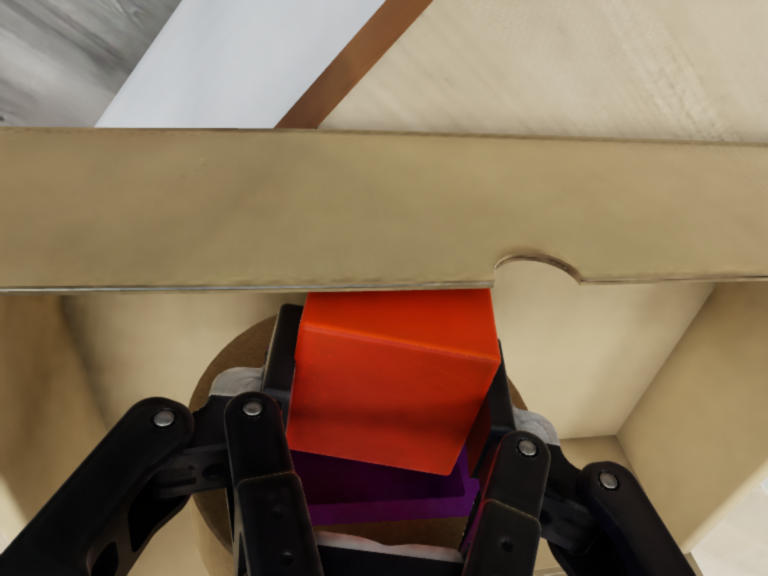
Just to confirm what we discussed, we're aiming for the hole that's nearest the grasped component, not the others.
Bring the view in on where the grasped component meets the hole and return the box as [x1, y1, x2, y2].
[220, 226, 570, 576]
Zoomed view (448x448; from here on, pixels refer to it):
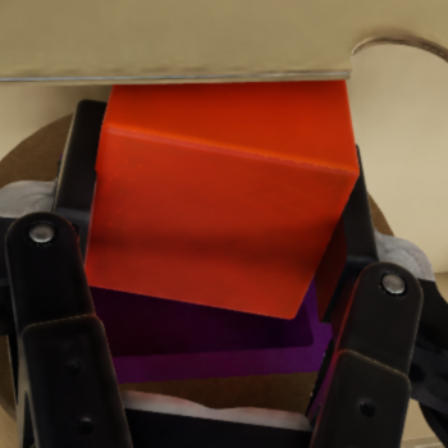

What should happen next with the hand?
Tilt the grasped component's rear end 5° to the near side, pivoting on its leading end. Turn it 12° counterclockwise, as seen from its rear end. Shift the grasped component 5.4 mm to the near side. Then guide it straight in.

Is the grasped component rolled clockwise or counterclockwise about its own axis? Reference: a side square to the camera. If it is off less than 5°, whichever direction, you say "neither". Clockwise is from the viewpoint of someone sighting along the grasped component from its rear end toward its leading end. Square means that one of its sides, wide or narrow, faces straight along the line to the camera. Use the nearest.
counterclockwise
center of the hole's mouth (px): (189, 250)
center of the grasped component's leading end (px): (194, 221)
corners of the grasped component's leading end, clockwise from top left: (112, 135), (288, 168), (294, 323), (76, 286)
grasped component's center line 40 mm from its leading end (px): (226, 103)
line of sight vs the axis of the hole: 36°
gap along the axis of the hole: 5.5 mm
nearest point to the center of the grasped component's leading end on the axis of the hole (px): (192, 238)
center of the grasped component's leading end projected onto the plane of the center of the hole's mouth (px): (192, 233)
